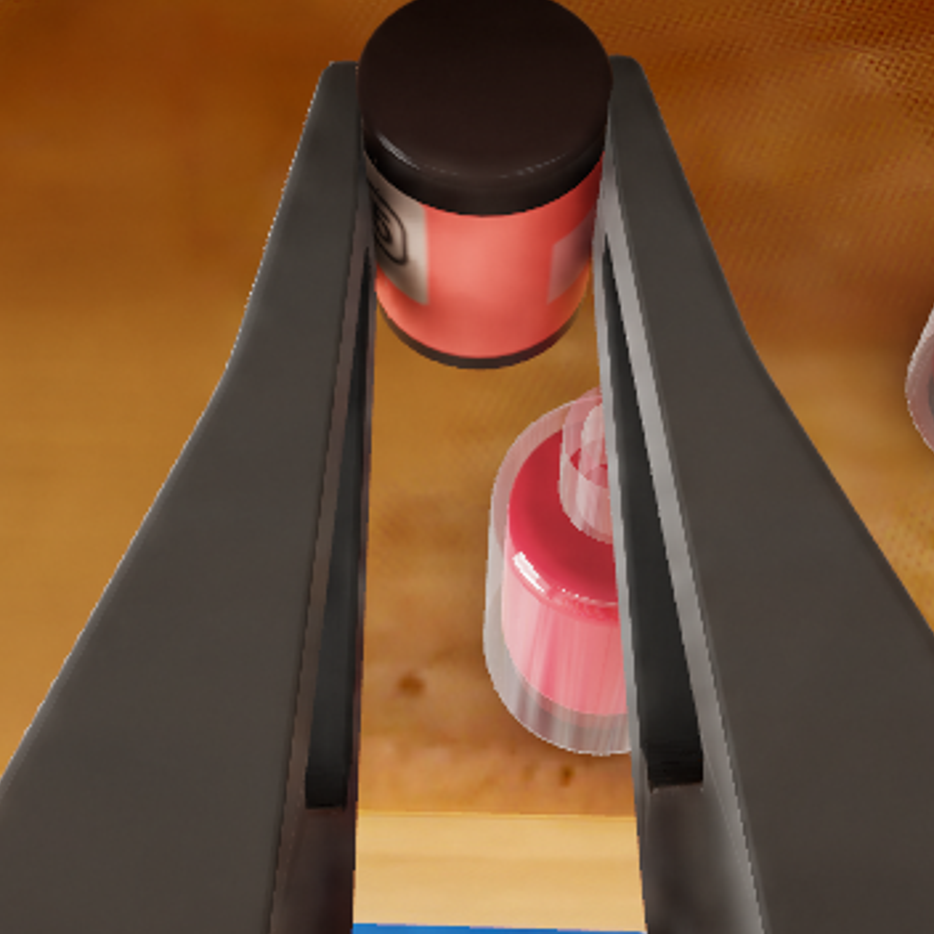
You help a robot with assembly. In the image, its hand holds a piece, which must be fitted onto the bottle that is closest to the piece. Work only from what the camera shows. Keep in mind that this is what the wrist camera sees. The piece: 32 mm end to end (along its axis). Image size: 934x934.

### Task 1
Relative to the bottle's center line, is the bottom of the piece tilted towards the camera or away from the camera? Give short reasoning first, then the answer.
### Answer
If it were straight, the piece would be seen about 36° from end-on
It's seen about 32° from end-on
Its top leans 36 - 32 = 4° towards the camera, so its bottom points away from the camera
Answer: away

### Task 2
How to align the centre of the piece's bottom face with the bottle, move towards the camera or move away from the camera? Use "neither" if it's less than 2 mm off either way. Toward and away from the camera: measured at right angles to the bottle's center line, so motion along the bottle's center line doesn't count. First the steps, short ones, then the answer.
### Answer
Bottom at (480, 275), bottle at (625, 435)
Gap along the axis ≈ 12.6 mm
Pushed straight on, it lands at (481, 344)
Its miss has a component of 83.3 px away from the camera
Scale that way ≈ 8.19 px/mm
Offset = 83.3 / 8.19 = 10.2 mm
Answer: towards

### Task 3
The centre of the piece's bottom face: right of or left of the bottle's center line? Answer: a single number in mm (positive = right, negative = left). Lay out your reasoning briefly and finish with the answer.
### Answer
Bottom at (480, 275), bottle at (625, 435)
Gap along the axis ≈ 12.6 mm
Pushed straight on, it lands at (481, 344)
Its miss has a component of 149.1 px left
Scale that way ≈ 9.5 px/mm
Offset = 149.1 / 9.5 = 15.7 mm
Answer: -15.7

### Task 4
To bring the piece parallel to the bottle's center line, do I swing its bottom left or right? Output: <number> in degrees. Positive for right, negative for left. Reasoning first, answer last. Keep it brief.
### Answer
Bottom at (480, 275)
30 mm back along its center line: (485, 86)
If it were straight, that would be at (478, 70)
The difference has a component of 8.8 px right
At about 11.69 px/mm, that's 8.8 / 11.69 = 0.8 mm
Its top leans asin(0.8 / 30) = 2° that way, so its bottom points left
Answer: 2
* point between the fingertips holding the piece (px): (482, 85)
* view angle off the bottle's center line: 30°
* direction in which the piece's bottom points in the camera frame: [-0.08, 0.61, 0.79]
